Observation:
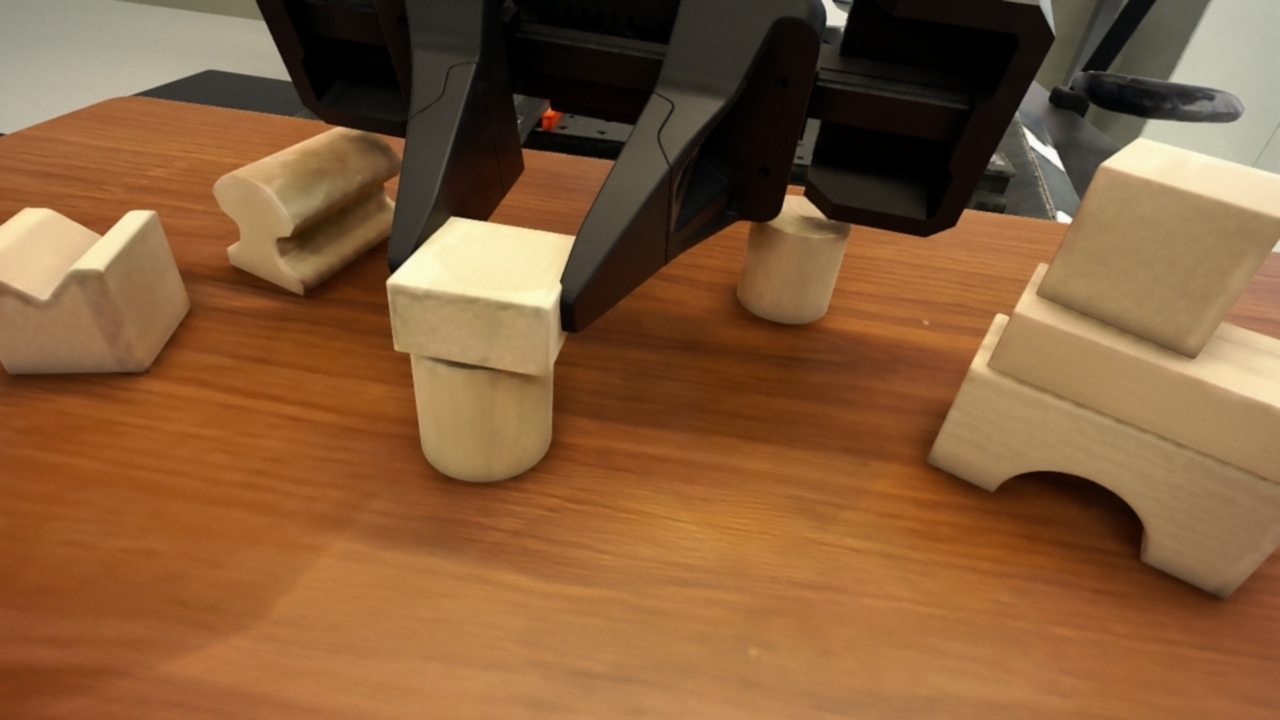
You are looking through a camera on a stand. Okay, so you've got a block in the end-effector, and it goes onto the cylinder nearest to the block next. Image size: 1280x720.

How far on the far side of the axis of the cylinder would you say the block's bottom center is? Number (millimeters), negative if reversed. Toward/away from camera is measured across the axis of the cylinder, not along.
-3
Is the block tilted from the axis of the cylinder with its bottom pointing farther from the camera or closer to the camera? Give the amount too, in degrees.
1° closer
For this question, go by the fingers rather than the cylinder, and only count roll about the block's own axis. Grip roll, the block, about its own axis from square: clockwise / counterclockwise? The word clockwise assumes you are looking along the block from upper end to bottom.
counterclockwise
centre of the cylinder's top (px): (482, 326)
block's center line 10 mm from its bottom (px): (495, 280)
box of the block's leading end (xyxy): [393, 278, 583, 379]
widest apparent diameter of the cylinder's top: 147 px
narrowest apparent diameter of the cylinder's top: 79 px
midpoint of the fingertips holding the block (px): (488, 305)
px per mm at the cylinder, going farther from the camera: 2.7
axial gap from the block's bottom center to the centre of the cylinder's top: 2 mm
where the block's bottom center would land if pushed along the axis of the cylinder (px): (496, 332)
